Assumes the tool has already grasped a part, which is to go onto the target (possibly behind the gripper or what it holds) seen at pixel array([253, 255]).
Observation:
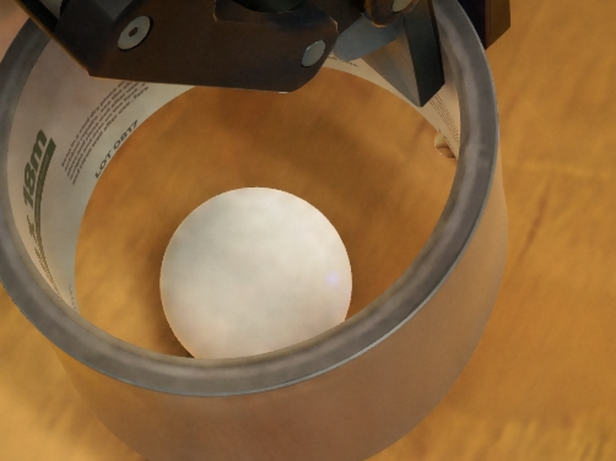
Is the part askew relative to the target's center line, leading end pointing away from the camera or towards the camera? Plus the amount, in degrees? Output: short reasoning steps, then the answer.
Leading end at (268, 249)
30 mm back along its center line: (241, 182)
If it were straight, that would be at (265, 198)
The difference has a component of 18.8 px away from the camera
At about 5.38 px/mm, that's 18.8 / 5.38 = 3.5 mm
Its tail end leans asin(3.5 / 30) = 7° that way, so its leading end points towards the camera
=> 7 deg towards

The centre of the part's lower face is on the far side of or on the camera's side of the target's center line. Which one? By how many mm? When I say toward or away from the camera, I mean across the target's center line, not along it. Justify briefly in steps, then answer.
Leading end at (268, 249), target at (253, 255)
Gap along the axis ≈ 21.5 mm
Pushed straight on, it lands at (270, 281)
Its miss has a component of 27.5 px towards the camera
Scale that way ≈ 4.82 px/mm
Offset = 27.5 / 4.82 = 5.7 mm
=> 5.7 mm to the camera's side

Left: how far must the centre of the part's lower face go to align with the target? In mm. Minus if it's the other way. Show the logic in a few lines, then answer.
Leading end at (268, 249), target at (253, 255)
Gap along the axis ≈ 21.5 mm
Pushed straight on, it lands at (270, 281)
Its miss has a component of 14.9 px right
Scale that way ≈ 5.04 px/mm
Offset = 14.9 / 5.04 = 3.0 mm
=> 3.0

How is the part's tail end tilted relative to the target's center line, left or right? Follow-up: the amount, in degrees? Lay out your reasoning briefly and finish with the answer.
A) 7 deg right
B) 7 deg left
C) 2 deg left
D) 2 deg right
Leading end at (268, 249)
30 mm back along its center line: (241, 182)
If it were straight, that would be at (265, 198)
The difference has a component of 22.3 px left
At about 5.7 px/mm, that's 22.3 / 5.7 = 3.9 mm
Its tail end leans asin(3.9 / 30) = 7° that way, so its leading end points right
=> B

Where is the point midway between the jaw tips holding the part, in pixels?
(423, 30)

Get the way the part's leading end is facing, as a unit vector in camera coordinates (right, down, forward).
[0.14, 0.43, 0.89]
